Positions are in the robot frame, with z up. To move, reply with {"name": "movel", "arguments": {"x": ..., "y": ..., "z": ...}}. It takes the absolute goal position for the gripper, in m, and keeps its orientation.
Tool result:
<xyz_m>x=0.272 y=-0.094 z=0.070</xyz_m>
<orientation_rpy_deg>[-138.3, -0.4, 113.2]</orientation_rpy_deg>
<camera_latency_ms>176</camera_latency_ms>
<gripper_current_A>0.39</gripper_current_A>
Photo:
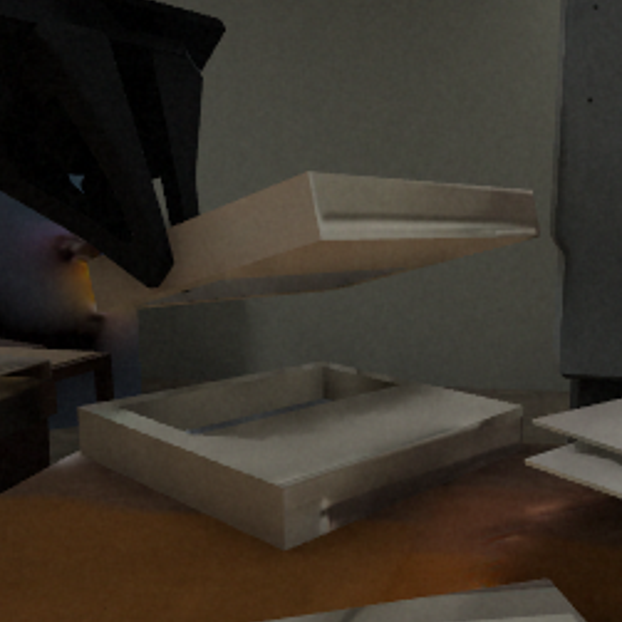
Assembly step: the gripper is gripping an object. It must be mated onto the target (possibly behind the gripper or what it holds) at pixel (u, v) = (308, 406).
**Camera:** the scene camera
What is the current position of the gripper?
x=0.272 y=-0.094 z=0.070
